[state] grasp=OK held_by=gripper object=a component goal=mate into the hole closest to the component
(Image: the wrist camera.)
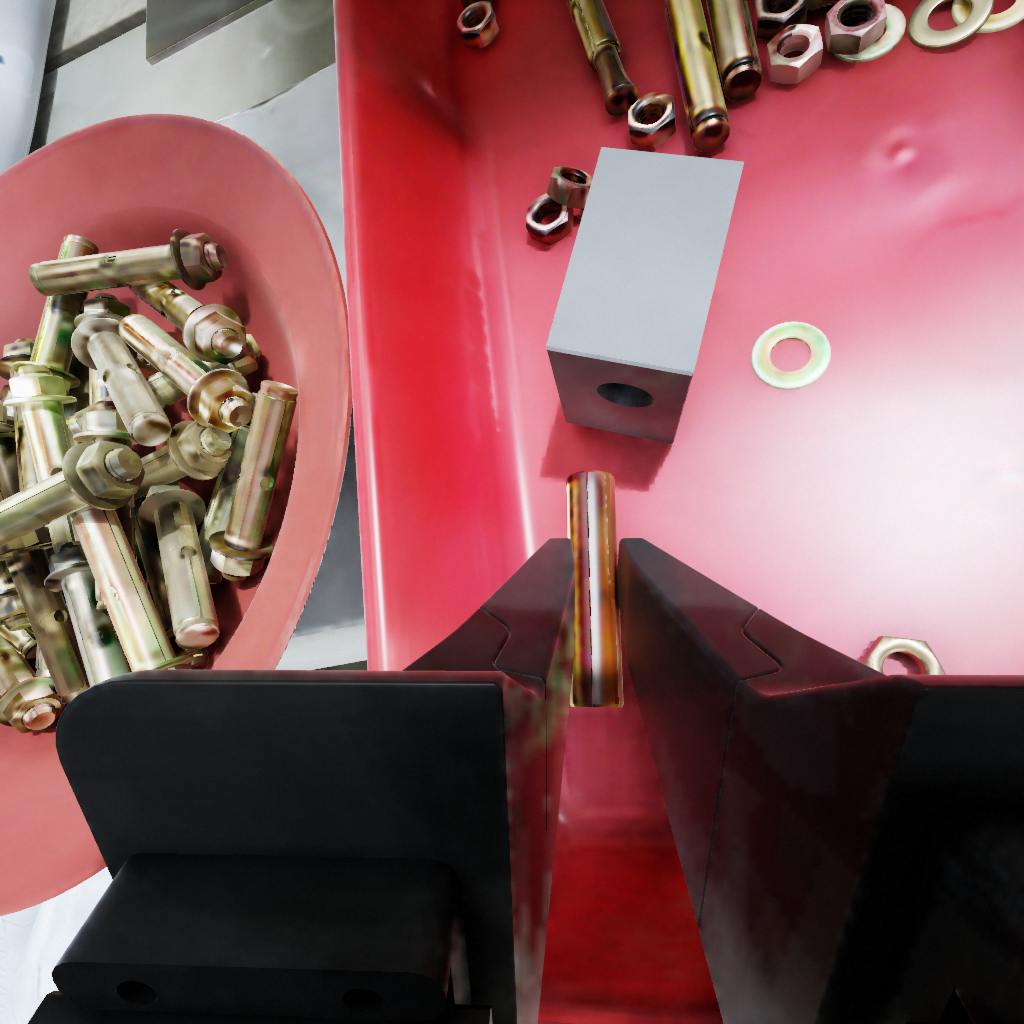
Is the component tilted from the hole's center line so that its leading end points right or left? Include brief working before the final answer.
Leading end at (590, 478)
30 mm back along its center line: (594, 634)
If it were straight, that would be at (551, 629)
The difference has a component of 42.6 px right
At about 5.48 px/mm, that's 42.6 / 5.48 = 7.8 mm
Its back end leans asin(7.8 / 30) = 15° that way, so its leading end points left
Answer: Left
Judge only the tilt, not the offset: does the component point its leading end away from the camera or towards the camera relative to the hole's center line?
Away
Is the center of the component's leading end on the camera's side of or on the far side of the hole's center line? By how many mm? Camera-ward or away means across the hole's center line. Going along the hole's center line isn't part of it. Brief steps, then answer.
Leading end at (590, 478), hole at (625, 395)
Gap along the axis ≈ 17.9 mm
Pushed straight in, it lands at (612, 393)
Its miss has a component of 0.6 px away from the camera
Scale that way ≈ 1.85 px/mm
Offset = 0.6 / 1.85 = 0.3 mm
Answer: Far side, 0.3 mm
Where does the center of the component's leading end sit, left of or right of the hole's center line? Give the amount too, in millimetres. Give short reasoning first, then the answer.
Leading end at (590, 478), hole at (625, 395)
Gap along the axis ≈ 17.9 mm
Pushed straight in, it lands at (612, 393)
Its miss has a component of 13.1 px left
Scale that way ≈ 5.07 px/mm
Offset = 13.1 / 5.07 = 2.6 mm
Answer: Left, 2.6 mm
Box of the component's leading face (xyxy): [566, 469, 614, 486]
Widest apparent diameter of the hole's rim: 58 px
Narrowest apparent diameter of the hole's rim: 21 px
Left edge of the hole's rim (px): (596, 389)
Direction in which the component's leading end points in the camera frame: [0.01, -0.95, 0.30]
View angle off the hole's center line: 69 degrees
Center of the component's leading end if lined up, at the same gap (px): (603, 481)
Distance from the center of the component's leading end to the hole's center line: 2.6 mm
